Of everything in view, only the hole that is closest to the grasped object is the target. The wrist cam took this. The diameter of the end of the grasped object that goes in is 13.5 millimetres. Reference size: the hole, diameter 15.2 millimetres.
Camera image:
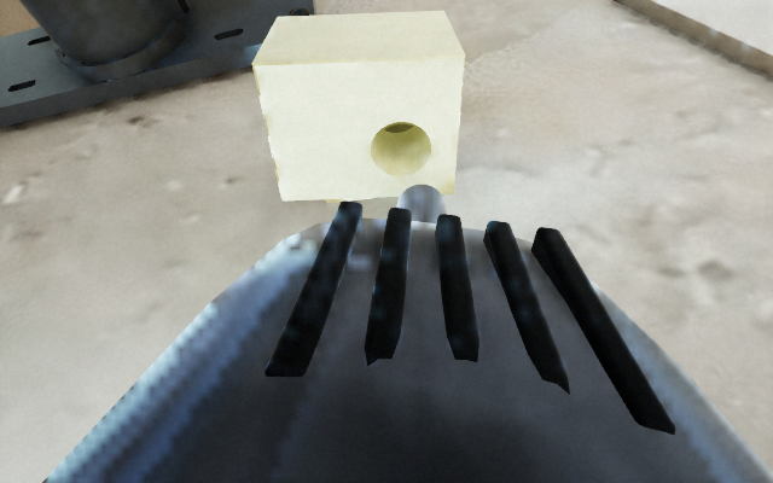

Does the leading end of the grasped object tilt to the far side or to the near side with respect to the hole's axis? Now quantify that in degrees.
far side, 14 degrees
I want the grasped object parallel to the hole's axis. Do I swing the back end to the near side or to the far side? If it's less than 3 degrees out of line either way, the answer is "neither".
far side
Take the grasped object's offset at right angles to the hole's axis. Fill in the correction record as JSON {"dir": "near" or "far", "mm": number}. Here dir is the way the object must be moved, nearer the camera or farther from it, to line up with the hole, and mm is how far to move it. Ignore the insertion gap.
{"dir": "near", "mm": 10.3}
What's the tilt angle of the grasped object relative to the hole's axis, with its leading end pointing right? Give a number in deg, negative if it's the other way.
4
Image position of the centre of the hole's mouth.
(400, 150)
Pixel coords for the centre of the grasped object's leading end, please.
(421, 205)
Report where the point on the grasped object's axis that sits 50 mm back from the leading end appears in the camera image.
(417, 334)
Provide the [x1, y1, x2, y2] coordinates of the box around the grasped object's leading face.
[397, 182, 445, 227]
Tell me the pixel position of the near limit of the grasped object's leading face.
(418, 182)
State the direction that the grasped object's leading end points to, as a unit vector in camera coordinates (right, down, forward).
[0.08, -0.45, 0.89]
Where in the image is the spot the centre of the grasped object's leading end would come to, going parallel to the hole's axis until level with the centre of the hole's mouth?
(417, 182)
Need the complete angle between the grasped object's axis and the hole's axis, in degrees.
15 degrees
